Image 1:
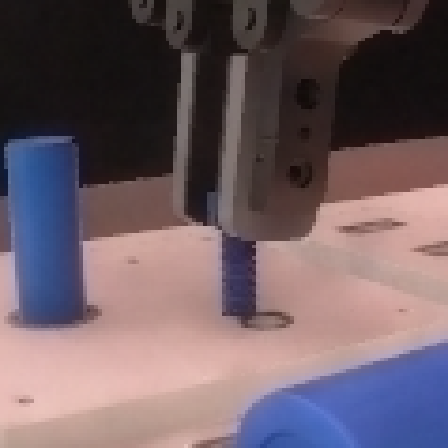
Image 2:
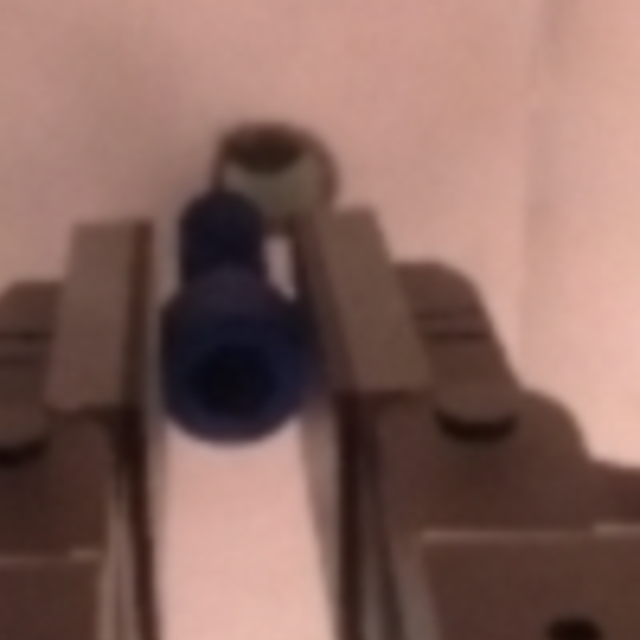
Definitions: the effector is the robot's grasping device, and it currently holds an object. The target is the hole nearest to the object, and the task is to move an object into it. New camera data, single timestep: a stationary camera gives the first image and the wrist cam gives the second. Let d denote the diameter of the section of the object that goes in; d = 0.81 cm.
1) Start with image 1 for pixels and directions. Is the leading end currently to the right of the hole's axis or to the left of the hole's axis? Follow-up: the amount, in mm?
6 mm left
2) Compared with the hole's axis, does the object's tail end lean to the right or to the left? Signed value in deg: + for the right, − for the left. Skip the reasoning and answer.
1.2
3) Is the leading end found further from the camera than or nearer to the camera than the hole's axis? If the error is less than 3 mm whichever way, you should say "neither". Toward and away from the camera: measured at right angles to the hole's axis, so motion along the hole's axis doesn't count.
neither
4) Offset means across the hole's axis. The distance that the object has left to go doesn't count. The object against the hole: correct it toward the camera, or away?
toward the camera
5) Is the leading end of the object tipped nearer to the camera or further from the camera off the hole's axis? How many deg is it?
1.0 deg nearer
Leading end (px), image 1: (238, 312)
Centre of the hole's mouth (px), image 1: (265, 320)
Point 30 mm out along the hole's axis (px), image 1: (262, 186)
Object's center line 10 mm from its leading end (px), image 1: (238, 269)
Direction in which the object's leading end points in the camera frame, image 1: [0.01, 0.98, 0.19]
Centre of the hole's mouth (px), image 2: (271, 181)
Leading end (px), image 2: (220, 225)
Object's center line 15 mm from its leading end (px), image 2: (226, 304)
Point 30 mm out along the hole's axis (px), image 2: (294, 354)
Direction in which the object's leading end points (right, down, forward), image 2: [0.00, -0.44, 0.90]
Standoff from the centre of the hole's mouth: 1 mm
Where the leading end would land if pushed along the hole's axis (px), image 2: (219, 219)
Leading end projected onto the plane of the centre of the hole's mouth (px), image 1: (239, 317)
